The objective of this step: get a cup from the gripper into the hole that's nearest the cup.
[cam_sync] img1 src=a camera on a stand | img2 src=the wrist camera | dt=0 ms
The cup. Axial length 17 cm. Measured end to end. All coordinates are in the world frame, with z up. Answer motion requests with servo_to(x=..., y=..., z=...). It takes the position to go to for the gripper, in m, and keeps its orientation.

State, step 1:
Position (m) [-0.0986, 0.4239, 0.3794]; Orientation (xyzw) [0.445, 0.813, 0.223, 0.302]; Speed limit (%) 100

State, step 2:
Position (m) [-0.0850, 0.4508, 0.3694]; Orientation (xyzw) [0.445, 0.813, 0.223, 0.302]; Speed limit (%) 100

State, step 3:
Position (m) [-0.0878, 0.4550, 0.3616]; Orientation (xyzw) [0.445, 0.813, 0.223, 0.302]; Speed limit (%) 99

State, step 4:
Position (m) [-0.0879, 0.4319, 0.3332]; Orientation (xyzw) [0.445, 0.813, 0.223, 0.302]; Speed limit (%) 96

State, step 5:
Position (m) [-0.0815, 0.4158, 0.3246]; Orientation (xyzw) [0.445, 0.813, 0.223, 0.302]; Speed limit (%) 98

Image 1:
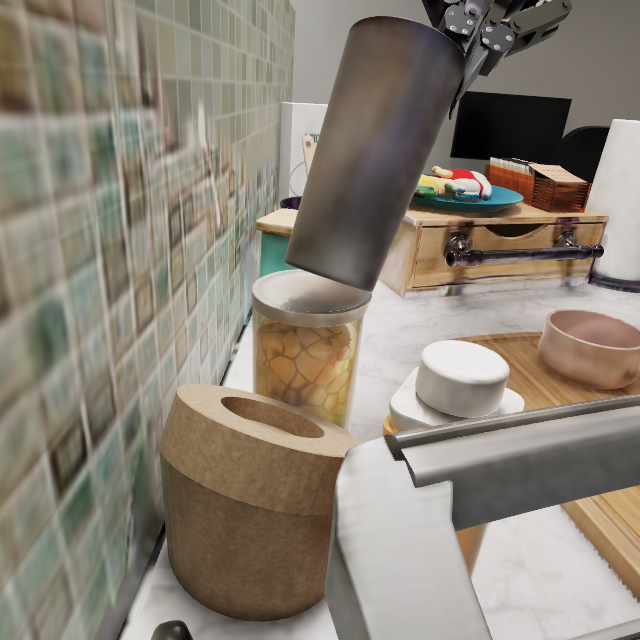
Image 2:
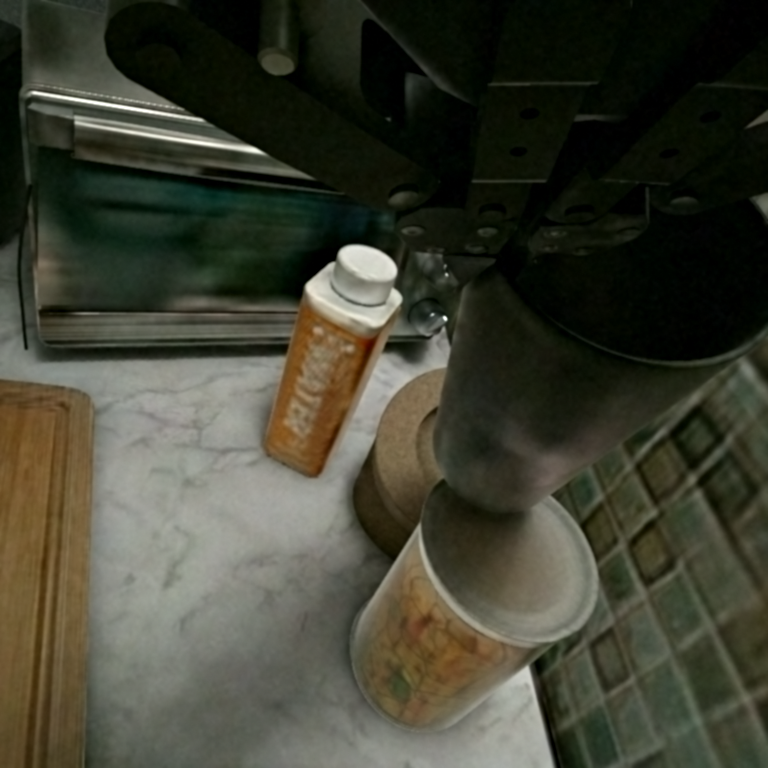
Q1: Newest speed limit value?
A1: 98%
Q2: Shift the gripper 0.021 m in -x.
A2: servo_to(x=-0.1025, y=0.4158, z=0.3246)
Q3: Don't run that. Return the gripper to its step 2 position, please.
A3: servo_to(x=-0.0850, y=0.4508, z=0.3694)
